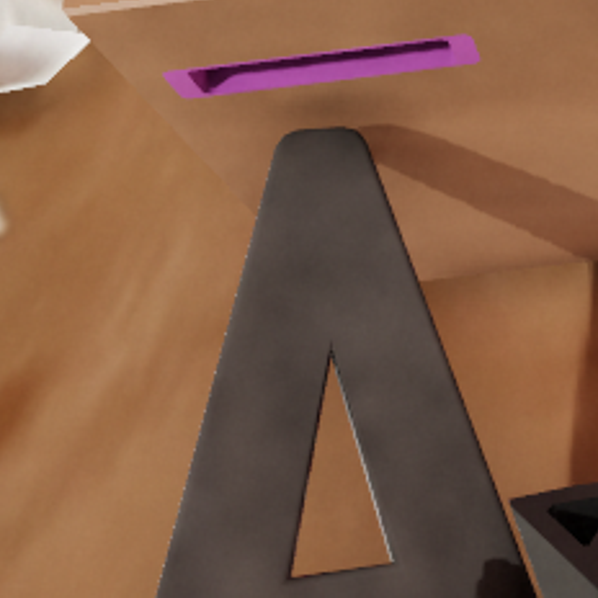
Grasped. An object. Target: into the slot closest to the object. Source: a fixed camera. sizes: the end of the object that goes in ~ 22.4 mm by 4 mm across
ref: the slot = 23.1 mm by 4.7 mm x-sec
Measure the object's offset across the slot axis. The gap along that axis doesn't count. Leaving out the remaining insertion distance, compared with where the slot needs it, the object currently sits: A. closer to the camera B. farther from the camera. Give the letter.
B

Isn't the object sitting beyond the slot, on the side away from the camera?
Yes

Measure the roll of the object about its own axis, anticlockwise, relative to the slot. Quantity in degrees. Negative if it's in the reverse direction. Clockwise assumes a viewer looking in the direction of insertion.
-16

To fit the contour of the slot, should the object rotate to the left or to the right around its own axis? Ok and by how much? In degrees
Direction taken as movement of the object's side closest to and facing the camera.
Left, 16°

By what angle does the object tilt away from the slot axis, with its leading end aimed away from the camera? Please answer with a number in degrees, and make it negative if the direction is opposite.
-3

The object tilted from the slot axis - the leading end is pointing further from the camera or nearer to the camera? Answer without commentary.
Nearer
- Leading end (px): (320, 134)
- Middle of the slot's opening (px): (323, 67)
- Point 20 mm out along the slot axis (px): (317, 290)
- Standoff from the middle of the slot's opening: 0.002 m
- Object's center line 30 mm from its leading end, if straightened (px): (311, 474)
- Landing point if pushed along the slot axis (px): (321, 112)
